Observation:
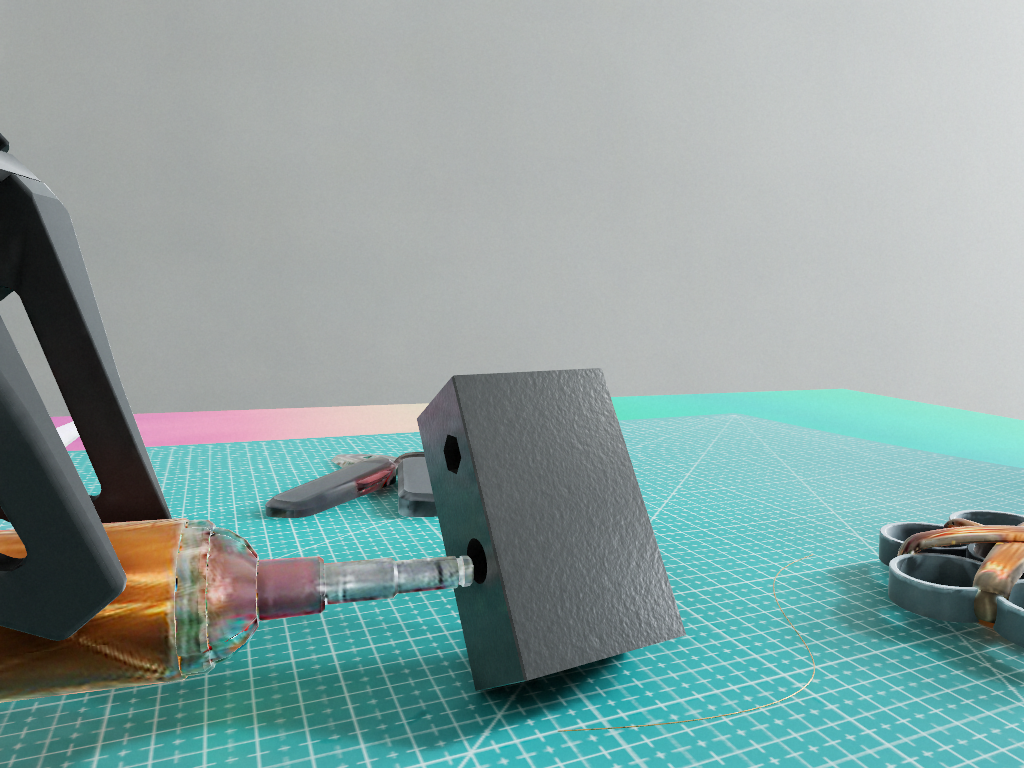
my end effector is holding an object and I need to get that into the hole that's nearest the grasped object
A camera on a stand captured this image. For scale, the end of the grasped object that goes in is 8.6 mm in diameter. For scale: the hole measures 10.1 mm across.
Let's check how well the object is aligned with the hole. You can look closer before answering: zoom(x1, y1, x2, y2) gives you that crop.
zoom(290, 440, 510, 660)
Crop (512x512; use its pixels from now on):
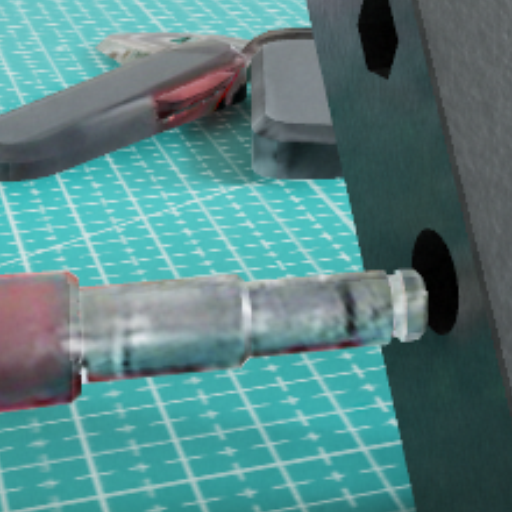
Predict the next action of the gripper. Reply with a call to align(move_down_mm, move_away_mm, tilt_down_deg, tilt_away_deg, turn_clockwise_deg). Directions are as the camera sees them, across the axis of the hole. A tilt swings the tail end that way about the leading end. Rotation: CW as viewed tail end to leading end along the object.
align(-1.8, -0.7, 5, -12, 0)
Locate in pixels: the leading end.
(422, 303)
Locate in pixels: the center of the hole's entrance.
(434, 281)
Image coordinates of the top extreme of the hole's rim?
(425, 228)
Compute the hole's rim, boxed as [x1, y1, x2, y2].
[411, 228, 458, 335]
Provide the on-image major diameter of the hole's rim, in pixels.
108 px
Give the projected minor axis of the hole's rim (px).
44 px
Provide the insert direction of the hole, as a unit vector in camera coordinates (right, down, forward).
[0.87, -0.05, 0.49]
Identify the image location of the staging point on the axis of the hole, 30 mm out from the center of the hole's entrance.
(129, 338)
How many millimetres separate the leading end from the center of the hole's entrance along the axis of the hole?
1.3 mm
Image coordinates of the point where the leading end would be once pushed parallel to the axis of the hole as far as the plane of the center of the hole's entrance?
(434, 301)
